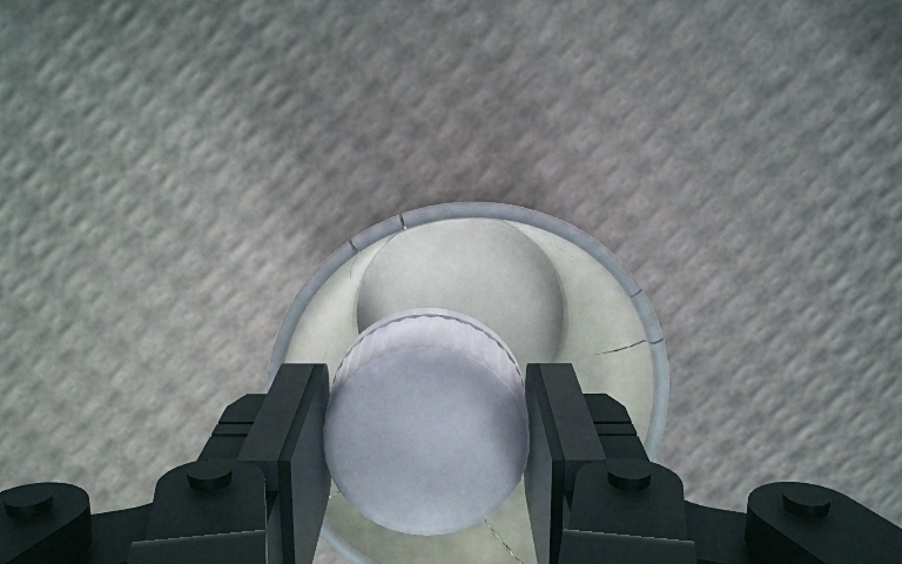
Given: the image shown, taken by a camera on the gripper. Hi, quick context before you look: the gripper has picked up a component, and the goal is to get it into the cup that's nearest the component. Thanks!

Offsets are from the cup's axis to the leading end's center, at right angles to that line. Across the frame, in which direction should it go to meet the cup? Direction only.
right

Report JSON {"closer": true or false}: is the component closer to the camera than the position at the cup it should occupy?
{"closer": true}

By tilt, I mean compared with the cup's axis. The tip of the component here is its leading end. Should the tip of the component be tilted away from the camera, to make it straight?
Yes

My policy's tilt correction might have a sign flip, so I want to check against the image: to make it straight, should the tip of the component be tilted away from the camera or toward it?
The tip should be tilted away from the camera.

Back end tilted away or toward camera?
away
